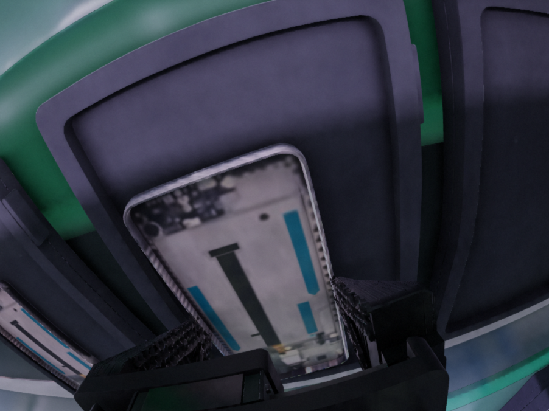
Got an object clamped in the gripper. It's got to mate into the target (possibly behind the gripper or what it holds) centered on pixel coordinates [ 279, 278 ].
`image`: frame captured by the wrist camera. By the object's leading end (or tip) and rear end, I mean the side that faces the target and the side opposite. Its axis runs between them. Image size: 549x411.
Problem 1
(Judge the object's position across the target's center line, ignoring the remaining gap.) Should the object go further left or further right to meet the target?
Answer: right

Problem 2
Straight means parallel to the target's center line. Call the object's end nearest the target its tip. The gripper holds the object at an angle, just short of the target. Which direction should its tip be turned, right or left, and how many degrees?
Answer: Right, 3 degrees

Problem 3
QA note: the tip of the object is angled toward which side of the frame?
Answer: Left

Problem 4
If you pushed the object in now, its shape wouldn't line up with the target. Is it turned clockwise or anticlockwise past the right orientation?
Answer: It's turned anticlockwise past it.

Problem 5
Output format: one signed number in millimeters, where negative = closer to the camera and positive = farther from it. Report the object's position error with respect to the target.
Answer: 11.1
